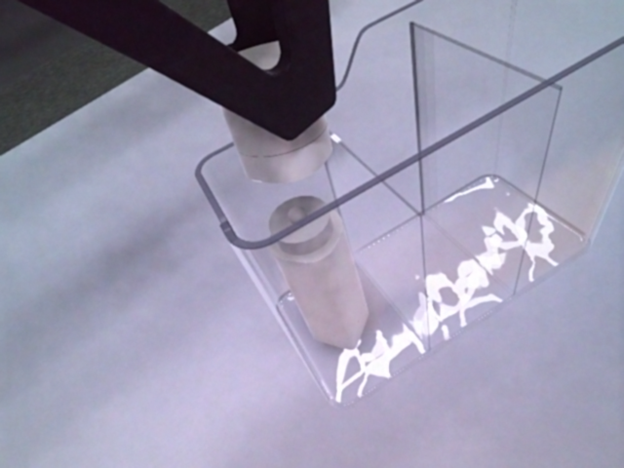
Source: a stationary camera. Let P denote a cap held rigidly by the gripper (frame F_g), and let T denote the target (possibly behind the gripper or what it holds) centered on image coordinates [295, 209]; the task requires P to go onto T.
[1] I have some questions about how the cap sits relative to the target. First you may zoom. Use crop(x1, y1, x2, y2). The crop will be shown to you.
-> crop(210, 110, 370, 270)
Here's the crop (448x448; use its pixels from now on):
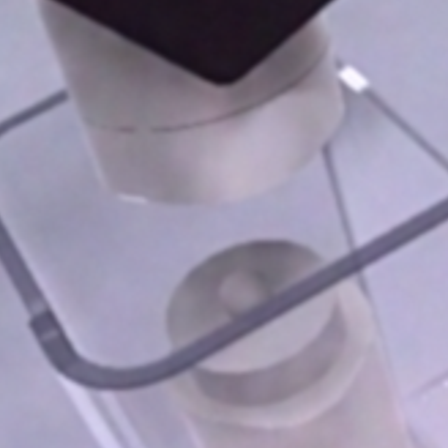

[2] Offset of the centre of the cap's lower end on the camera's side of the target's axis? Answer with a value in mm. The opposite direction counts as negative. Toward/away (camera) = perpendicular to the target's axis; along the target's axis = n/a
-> -1

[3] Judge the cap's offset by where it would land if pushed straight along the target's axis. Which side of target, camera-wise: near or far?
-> Far.

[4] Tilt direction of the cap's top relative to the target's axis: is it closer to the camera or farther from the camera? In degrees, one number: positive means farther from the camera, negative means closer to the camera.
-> +10

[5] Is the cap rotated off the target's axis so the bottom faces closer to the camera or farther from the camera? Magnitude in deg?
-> closer, 10°

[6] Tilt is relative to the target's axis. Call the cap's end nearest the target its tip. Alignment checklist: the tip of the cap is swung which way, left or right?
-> left

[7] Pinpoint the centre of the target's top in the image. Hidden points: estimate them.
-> [240, 279]

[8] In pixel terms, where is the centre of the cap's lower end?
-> [220, 137]

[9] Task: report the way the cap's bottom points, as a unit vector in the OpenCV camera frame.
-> [0.22, 0.76, 0.61]

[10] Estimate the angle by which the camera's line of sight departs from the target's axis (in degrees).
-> 46°

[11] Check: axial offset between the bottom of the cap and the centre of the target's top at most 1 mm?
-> no

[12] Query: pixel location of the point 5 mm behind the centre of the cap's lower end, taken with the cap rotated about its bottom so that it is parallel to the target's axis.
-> [205, 96]

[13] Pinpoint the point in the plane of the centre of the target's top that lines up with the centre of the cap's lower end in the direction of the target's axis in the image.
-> [266, 264]
